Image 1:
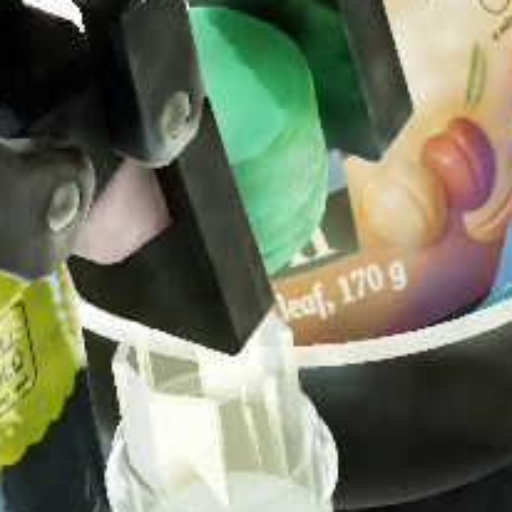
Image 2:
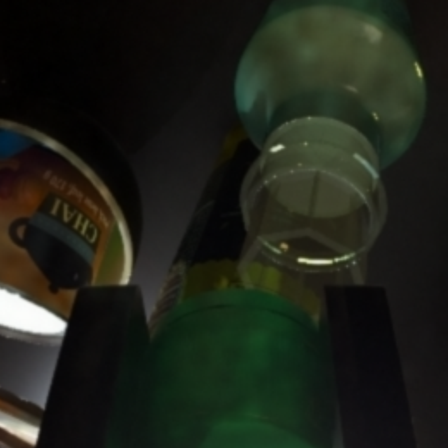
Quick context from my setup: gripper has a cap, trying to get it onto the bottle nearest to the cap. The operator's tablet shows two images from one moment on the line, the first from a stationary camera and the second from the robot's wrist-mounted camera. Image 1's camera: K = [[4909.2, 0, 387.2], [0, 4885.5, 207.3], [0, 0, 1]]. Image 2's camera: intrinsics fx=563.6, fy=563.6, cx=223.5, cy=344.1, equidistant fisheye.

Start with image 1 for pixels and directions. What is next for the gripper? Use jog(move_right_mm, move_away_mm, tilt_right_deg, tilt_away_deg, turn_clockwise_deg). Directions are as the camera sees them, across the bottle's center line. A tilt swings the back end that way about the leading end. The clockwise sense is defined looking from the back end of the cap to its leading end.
jog(-4.2, -5.0, 1, 12, 0)
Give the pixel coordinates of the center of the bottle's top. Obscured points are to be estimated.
(201, 346)
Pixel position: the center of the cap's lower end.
(216, 197)
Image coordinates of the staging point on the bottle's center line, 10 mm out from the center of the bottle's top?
(191, 282)
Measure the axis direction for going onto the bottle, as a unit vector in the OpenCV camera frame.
[0.09, 0.74, 0.67]
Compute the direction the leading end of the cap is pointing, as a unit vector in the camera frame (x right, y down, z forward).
[0.07, 0.58, 0.81]
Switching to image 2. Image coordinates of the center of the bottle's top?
(301, 279)
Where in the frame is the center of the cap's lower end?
(237, 359)
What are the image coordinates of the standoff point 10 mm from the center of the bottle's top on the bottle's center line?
(292, 326)
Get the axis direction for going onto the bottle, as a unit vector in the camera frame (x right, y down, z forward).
[0.21, -0.75, 0.62]
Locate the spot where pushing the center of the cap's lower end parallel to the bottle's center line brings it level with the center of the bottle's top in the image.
(259, 273)
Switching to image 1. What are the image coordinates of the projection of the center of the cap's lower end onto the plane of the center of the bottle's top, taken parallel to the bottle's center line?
(234, 311)
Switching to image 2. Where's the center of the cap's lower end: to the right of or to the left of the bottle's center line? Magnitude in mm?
6 mm left
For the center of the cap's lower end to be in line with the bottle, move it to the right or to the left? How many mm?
6 mm right
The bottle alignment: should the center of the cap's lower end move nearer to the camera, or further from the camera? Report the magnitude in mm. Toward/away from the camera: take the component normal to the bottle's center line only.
1 mm nearer
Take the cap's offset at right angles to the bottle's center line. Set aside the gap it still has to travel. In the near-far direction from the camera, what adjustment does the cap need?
Move it nearer the camera.
